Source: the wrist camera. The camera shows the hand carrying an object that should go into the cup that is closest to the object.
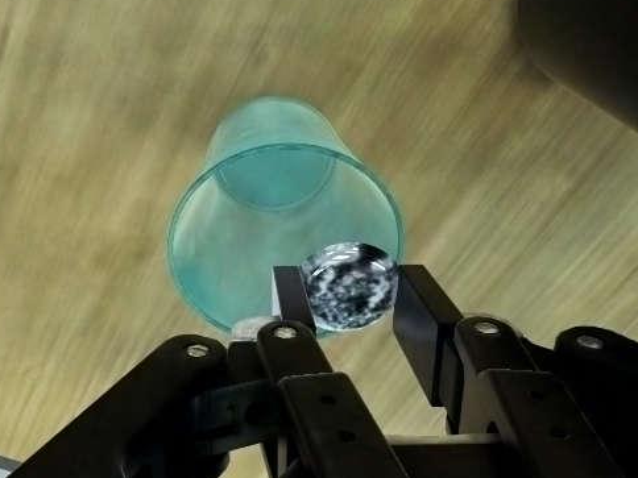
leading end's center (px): (346, 288)
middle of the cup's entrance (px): (285, 254)
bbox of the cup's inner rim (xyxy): [172, 150, 398, 340]
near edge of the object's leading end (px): (339, 243)
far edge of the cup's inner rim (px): (303, 339)
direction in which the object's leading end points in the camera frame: [-0.01, -0.51, 0.86]
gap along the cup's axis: 30.0 mm
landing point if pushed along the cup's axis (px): (332, 233)
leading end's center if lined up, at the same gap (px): (292, 310)
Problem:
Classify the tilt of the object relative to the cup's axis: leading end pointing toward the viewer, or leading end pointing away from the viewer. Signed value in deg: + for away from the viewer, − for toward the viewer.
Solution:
-2
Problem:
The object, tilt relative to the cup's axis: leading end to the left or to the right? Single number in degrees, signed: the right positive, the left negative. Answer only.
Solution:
0
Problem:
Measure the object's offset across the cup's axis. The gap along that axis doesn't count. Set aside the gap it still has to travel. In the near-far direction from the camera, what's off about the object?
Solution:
It's too near the camera.
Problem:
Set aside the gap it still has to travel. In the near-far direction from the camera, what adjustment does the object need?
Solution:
Move it farther from the camera.
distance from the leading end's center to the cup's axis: 16.8 mm
